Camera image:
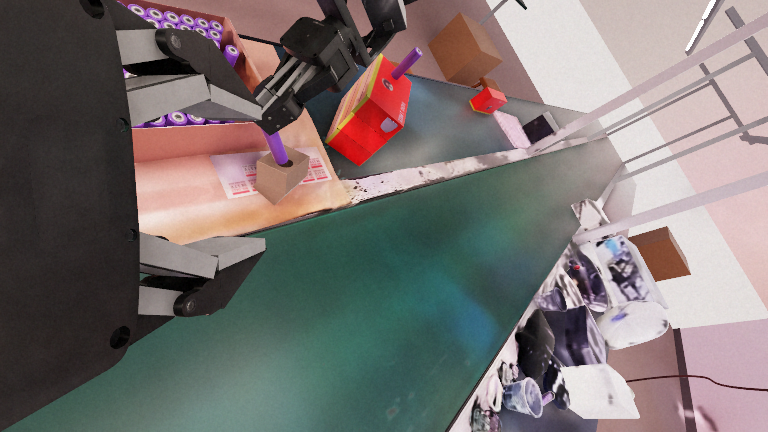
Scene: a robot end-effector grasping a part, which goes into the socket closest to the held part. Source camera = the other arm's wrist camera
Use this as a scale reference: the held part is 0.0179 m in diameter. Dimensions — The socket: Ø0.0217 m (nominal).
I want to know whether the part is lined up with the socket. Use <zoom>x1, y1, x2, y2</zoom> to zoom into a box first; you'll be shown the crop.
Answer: <zoom>230, 120, 330, 220</zoom>
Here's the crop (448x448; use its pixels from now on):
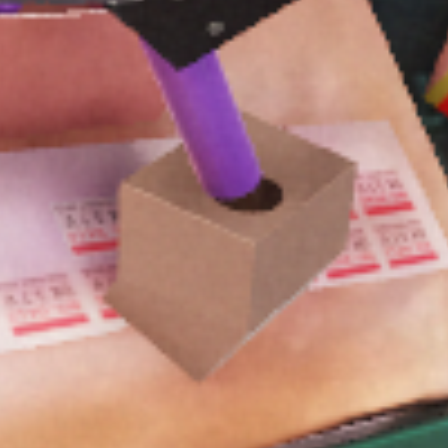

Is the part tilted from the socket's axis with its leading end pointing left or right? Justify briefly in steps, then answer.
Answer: Leading end at [232, 181]
30 mm back along its center line: [199, 98]
If it were straight, that would be at [238, 94]
The difference has a component of 38.9 px left
At about 3.71 px/mm, that's 38.9 / 3.71 = 10.5 mm
Its tail end leans asin(10.5 / 30) = 20° that way, so its leading end points right
Final answer: Right

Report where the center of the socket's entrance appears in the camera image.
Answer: [246, 192]

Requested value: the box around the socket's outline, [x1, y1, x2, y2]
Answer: [209, 172, 283, 212]

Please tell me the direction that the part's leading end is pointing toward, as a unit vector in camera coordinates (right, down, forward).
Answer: [0.07, 0.65, 0.76]

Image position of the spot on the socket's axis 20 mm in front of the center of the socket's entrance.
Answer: [251, 136]

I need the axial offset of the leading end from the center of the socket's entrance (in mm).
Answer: 5.4

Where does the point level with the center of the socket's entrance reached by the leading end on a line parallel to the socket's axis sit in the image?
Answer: [231, 196]
